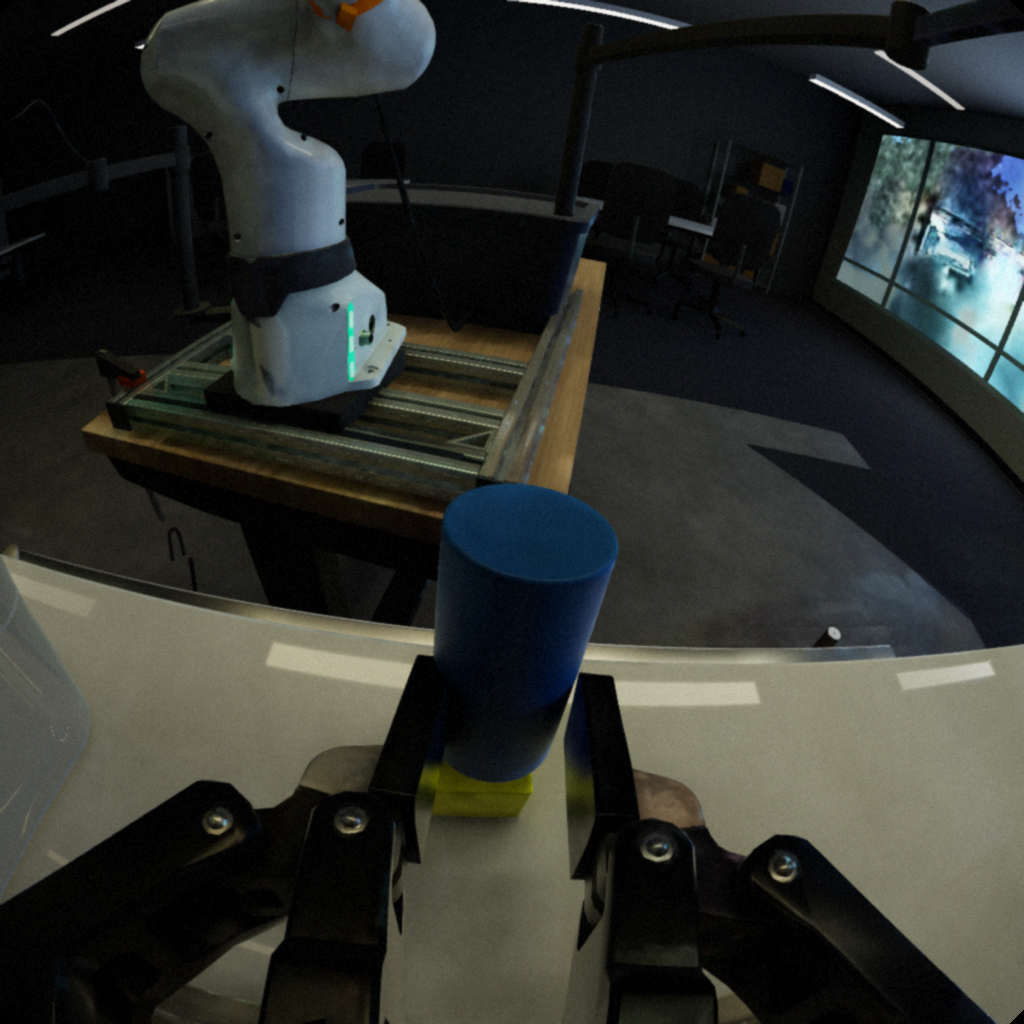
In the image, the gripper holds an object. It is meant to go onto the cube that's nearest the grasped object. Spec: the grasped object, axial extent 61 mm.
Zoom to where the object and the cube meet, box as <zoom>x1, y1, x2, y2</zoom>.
<zoom>280, 490, 690, 900</zoom>
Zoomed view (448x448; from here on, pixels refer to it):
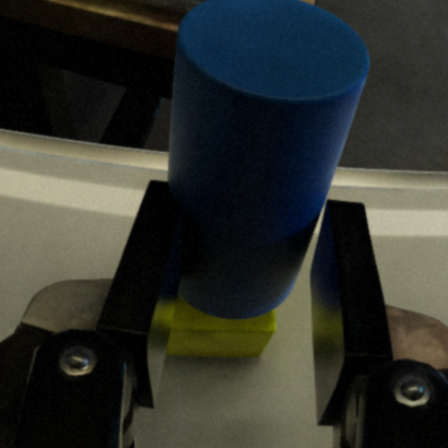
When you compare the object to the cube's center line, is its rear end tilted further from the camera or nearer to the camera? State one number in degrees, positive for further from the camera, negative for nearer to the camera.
10
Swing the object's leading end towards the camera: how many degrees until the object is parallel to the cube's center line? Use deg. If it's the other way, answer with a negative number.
-10
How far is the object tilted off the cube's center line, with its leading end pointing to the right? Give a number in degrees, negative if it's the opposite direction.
0
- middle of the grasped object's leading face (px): x=231, y=263
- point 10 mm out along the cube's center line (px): x=217, y=258
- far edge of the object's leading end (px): x=240, y=213
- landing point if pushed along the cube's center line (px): x=229, y=272
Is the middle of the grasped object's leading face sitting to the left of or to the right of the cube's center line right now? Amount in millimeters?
right, 3.2 mm
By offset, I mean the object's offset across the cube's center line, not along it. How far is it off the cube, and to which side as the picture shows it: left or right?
3.2 mm to the right
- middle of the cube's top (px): x=214, y=275
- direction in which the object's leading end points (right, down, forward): [-0.15, 0.85, 0.51]
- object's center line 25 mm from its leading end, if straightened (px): x=242, y=211
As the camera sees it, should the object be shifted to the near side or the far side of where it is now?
the near side
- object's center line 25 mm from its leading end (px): x=246, y=193
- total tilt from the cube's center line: 10°
